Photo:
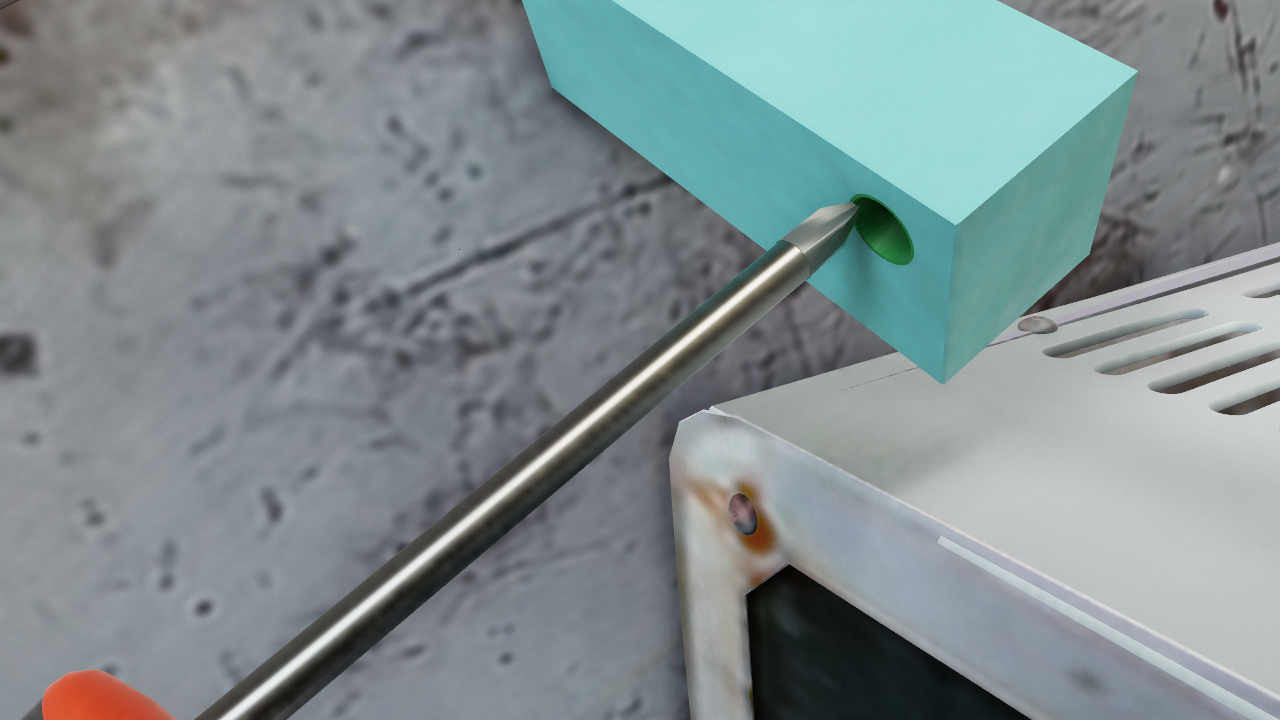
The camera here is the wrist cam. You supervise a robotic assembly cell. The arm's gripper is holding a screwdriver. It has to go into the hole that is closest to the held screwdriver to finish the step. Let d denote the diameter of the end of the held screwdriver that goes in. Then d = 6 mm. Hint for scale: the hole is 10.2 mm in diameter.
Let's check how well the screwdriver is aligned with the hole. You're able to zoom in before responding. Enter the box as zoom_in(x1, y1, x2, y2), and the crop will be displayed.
zoom_in(690, 70, 930, 310)
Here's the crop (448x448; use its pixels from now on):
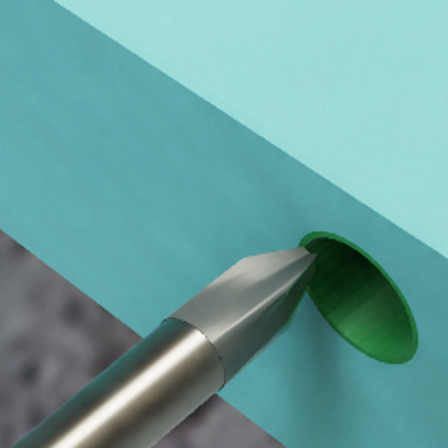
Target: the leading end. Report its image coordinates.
(309, 257)
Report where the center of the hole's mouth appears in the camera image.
(356, 298)
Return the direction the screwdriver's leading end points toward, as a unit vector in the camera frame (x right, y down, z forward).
[0.73, -0.59, 0.35]
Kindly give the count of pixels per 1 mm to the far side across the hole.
6.9
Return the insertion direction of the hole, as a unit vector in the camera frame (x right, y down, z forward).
[0.76, -0.61, 0.23]
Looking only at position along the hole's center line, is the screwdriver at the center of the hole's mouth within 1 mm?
yes
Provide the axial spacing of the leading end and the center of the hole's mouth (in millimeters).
0.6
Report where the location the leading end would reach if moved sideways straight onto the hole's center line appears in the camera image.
(349, 304)
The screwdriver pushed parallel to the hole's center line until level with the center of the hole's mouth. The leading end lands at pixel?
(316, 251)
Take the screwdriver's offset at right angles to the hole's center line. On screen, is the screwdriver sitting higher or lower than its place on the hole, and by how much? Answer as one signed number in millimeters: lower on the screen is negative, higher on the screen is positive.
+4.2 mm
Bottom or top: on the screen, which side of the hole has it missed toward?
top
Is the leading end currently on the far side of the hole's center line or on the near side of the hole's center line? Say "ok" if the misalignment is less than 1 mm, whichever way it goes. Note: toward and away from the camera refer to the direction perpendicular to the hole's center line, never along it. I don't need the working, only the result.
ok
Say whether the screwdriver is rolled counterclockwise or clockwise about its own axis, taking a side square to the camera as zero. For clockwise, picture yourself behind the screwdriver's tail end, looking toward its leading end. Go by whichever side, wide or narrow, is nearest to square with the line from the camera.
counterclockwise
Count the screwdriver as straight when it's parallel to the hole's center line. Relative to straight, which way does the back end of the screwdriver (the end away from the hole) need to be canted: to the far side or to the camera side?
Far side
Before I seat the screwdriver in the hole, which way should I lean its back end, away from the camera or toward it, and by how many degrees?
Away from the camera, by 7 degrees.
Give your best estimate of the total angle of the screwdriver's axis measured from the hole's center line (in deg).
7
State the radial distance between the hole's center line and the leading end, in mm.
4.2
